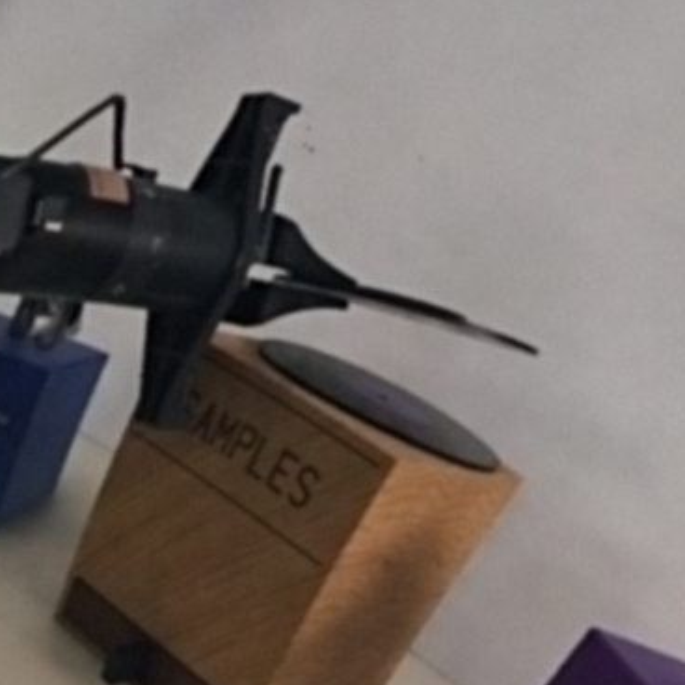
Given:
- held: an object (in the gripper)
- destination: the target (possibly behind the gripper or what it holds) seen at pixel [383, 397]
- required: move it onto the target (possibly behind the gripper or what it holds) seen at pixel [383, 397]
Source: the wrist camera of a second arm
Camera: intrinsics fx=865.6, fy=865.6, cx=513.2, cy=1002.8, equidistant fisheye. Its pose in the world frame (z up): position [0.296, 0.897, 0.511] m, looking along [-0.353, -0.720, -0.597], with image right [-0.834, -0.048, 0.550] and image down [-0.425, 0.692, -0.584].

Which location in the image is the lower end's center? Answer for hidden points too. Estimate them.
[406, 314]

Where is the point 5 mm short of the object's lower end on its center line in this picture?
[409, 306]

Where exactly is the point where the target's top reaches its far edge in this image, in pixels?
[391, 381]

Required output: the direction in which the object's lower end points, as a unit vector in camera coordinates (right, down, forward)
[-0.36, 0.70, 0.62]

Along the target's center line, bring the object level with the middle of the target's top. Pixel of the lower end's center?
[362, 382]

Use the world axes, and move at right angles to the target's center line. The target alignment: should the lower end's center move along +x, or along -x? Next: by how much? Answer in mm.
16.4 mm -x

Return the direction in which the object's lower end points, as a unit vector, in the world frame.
[-0.22, 0.06, -0.97]

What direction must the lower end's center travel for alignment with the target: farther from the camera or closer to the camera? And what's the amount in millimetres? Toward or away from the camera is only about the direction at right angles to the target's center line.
Can't tell exactly from this view: somewhere between 31.0 mm closer and 3.0 mm closer. I'd look again from closer, or from another side.

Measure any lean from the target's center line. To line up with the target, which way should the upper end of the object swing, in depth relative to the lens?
Toward the lens

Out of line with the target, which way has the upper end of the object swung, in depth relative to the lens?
Away from the lens

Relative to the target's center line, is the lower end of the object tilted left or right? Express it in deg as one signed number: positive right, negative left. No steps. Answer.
12

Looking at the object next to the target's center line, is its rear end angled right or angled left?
left

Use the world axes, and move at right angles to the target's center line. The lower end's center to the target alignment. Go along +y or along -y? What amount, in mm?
Hard to tell from this view: probably between 9.0 mm +y and 30.0 mm +y. A closer look or another angle would help.

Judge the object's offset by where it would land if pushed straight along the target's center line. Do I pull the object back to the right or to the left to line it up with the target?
right

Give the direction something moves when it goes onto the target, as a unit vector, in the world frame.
[0.00, 0.00, -1.00]
